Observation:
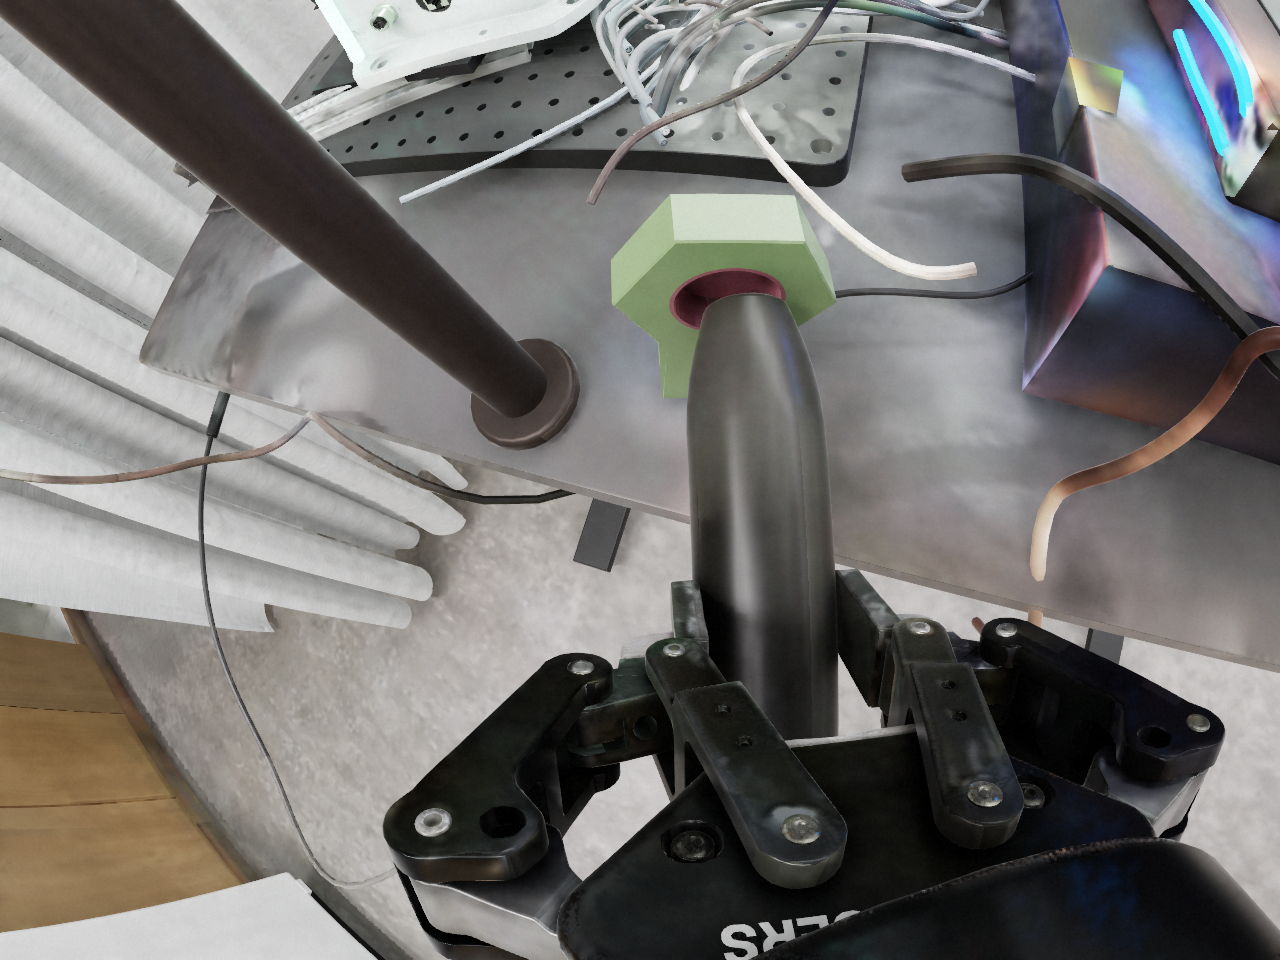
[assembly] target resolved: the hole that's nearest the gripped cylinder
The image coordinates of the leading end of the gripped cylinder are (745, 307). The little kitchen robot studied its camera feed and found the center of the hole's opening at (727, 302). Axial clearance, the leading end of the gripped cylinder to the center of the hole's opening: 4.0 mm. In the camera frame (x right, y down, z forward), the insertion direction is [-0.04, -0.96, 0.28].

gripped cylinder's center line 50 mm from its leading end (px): (758, 477)
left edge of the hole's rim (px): (672, 309)
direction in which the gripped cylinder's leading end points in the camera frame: [-0.04, -0.99, 0.12]
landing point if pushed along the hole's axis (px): (744, 296)
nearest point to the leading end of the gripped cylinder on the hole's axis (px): (729, 313)

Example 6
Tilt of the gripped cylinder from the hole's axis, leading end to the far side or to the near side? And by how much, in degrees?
near side, 9 deg

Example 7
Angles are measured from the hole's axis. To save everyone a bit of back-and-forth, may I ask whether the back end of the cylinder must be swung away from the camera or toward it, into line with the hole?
Toward

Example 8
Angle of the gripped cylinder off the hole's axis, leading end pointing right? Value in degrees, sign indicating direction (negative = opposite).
2

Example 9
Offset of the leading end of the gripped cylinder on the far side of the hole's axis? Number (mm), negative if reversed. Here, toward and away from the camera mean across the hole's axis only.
-2

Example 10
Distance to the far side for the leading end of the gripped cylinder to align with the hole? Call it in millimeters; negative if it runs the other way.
2
